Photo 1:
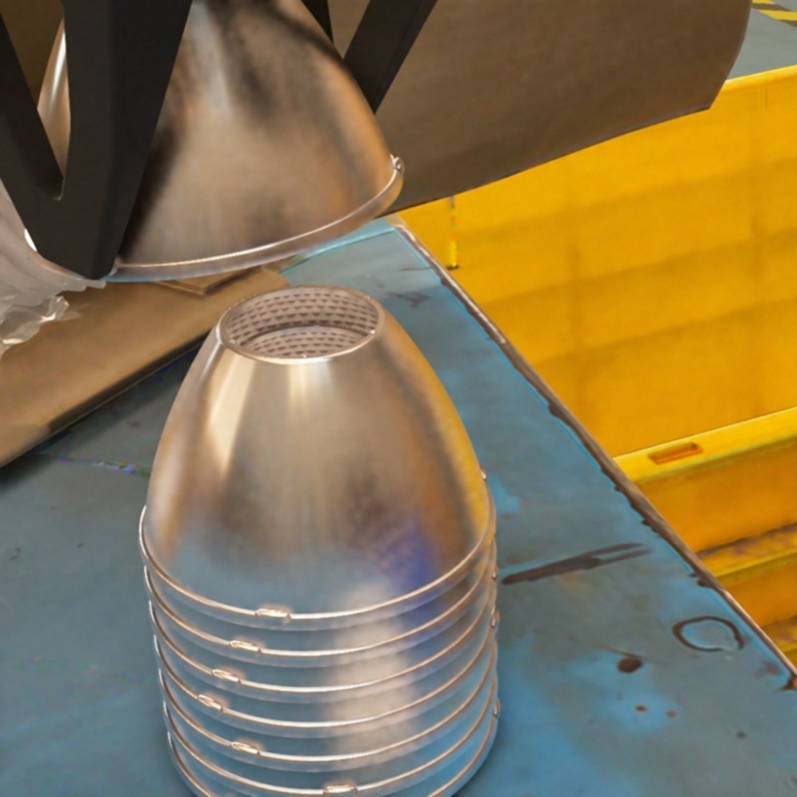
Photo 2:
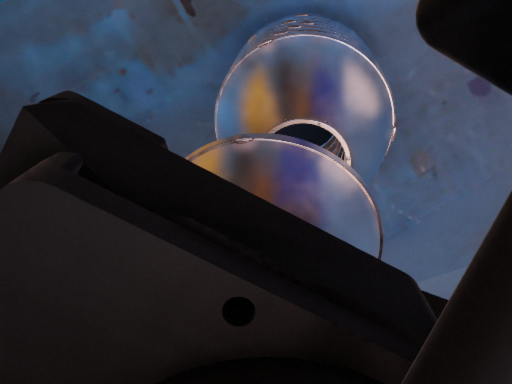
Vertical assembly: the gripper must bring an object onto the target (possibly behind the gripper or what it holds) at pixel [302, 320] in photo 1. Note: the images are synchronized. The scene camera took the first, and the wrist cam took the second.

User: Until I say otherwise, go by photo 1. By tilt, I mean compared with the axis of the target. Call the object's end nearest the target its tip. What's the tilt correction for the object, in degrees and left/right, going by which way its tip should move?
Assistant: 5° left
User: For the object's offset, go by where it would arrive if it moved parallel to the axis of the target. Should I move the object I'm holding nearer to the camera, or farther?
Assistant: I should move it nearer.
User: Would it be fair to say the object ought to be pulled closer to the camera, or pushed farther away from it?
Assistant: pulled
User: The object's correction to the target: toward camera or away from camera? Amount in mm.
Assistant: Toward camera, 14.0 mm.
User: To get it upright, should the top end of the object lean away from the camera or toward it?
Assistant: toward
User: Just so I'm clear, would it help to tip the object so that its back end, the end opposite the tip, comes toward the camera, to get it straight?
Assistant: Yes
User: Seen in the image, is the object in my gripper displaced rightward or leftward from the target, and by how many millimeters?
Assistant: Leftward, 14.3 mm
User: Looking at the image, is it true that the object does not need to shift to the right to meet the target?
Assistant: No
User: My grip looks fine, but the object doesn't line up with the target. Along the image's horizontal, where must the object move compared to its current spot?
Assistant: To the right of it.
